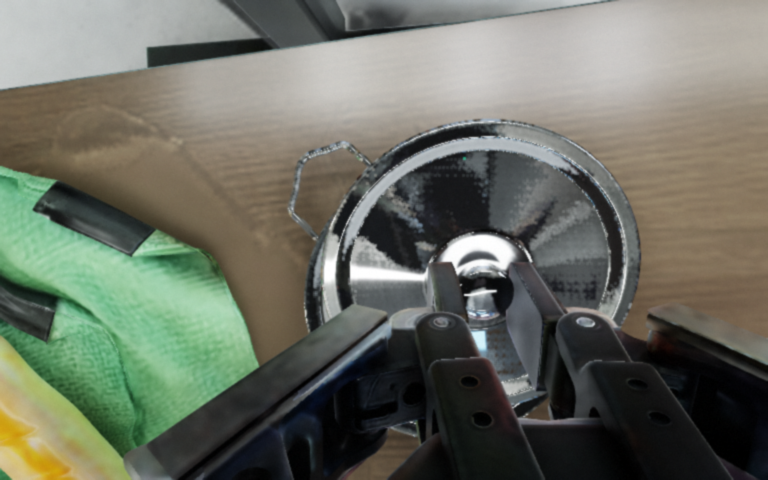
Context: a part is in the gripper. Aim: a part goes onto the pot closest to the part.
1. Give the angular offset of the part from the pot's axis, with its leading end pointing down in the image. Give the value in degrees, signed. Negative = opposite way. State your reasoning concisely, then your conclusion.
Leading end at [478, 276]
10 mm back along its center line: [483, 291]
If it were straight, that would be at [480, 280]
The difference has a component of 11.4 px down in the image
At about 3.37 px/mm, that's 11.4 / 3.37 = 3.4 mm
Its tail end leans asin(3.4 / 10) = 20° that way, so its leading end points up in the image
Final answer: -20
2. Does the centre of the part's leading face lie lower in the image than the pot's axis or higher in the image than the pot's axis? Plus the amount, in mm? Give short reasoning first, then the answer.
Leading end at [478, 276], pot at [440, 301]
Gap along the axis ≈ 21.2 mm
Pushed straight on, it lands at [474, 271]
Its miss has a component of 30.9 px up in the image
Scale that way ≈ 2.83 px/mm
Offset = 30.9 / 2.83 = 10.9 mm
Final answer: higher, 10.9 mm
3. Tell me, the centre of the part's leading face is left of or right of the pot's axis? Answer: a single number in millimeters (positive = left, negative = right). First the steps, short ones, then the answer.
Leading end at [478, 276], pot at [440, 301]
Gap along the axis ≈ 21.2 mm
Pushed straight on, it lands at [474, 271]
Its miss has a component of 34.0 px right
Scale that way ≈ 2.86 px/mm
Offset = 34.0 / 2.86 = 11.9 mm
Final answer: -11.9
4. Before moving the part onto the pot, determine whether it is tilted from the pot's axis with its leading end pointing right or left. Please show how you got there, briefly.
Leading end at [478, 276]
10 mm back along its center line: [483, 291]
If it were straight, that would be at [480, 280]
The difference has a component of 3.3 px right
At about 3.43 px/mm, that's 3.3 / 3.43 = 1.0 mm
Its tail end leans asin(1.0 / 10) = 6° that way, so its leading end points left
Final answer: left
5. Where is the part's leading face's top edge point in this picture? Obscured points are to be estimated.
[488, 117]
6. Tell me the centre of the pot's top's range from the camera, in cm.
19.7 cm
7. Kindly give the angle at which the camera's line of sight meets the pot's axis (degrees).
8 deg
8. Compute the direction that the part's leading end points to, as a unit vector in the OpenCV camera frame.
[0.01, -0.36, 0.93]
